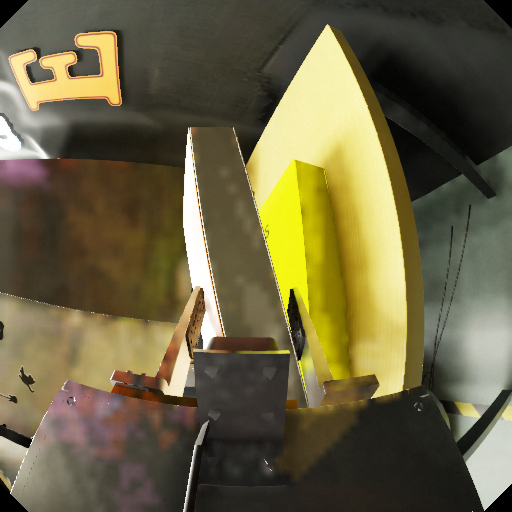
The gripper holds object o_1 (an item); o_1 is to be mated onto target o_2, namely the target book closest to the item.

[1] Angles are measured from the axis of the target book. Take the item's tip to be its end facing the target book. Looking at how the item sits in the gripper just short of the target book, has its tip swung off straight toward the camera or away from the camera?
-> Its tip has swung 2° away from the camera.
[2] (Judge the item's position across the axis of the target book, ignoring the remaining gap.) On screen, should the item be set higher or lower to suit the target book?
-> lower
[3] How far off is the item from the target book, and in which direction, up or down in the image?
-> 2.7 mm up
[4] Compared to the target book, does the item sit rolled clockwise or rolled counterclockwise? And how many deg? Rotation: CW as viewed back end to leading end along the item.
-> 0°
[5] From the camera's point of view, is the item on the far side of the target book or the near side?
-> The near side
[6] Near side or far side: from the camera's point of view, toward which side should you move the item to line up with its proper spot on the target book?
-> Far side
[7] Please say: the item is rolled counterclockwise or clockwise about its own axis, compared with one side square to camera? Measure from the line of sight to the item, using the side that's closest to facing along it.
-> Counterclockwise
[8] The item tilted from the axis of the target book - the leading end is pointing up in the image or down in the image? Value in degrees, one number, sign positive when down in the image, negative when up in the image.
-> -14
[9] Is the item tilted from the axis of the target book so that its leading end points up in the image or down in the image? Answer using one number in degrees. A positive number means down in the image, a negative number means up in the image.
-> -14
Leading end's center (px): [240, 284]
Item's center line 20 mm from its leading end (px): [220, 287]
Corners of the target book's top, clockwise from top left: [293, 158], [308, 415], [245, 384], [246, 229]
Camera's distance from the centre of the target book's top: 26.9 cm
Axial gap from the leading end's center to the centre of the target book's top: 38.2 mm
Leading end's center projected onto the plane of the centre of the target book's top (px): [277, 287]
